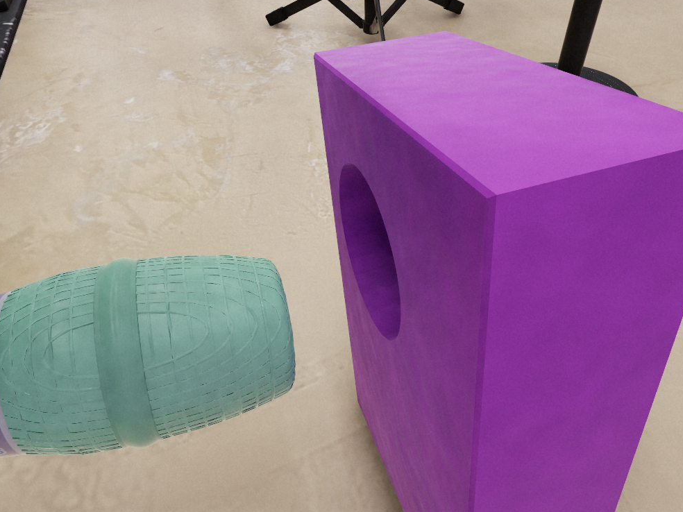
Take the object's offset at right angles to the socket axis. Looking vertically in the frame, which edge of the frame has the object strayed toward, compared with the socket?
The bottom edge
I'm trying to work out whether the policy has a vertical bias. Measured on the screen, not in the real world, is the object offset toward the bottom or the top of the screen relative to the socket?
Bottom
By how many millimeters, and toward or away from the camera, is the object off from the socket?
8.0 mm away from the camera.
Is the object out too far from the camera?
Yes
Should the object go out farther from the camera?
No
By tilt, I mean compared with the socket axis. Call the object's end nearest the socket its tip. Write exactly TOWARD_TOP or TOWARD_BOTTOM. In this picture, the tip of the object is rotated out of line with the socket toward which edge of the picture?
TOWARD_BOTTOM
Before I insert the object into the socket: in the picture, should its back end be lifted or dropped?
Dropped
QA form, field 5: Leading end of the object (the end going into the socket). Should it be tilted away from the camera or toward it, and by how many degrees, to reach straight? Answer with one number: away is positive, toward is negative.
-5°
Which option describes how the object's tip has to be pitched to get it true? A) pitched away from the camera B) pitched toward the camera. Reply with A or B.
B
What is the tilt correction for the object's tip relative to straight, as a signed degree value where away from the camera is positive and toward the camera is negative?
-5°
